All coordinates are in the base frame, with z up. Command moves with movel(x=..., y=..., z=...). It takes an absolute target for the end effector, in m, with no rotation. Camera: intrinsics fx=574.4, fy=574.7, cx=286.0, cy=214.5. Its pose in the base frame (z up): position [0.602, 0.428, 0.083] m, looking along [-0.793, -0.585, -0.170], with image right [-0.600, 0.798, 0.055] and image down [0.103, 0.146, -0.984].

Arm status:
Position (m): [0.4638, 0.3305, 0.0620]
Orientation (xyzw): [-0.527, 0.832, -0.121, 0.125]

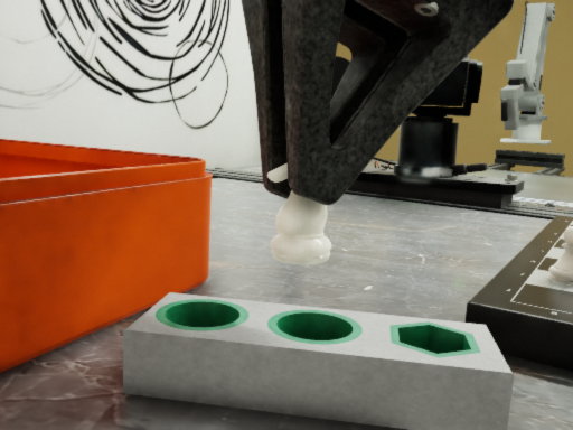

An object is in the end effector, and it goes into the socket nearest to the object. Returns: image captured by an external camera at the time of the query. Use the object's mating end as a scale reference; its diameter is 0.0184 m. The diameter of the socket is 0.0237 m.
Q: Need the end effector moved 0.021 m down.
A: movel(x=0.4638, y=0.3305, z=0.0410)
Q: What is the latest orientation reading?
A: [-0.527, 0.832, -0.121, 0.125]
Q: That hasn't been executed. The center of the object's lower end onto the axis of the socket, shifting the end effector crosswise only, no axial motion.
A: movel(x=0.4599, y=0.3347, z=0.0620)
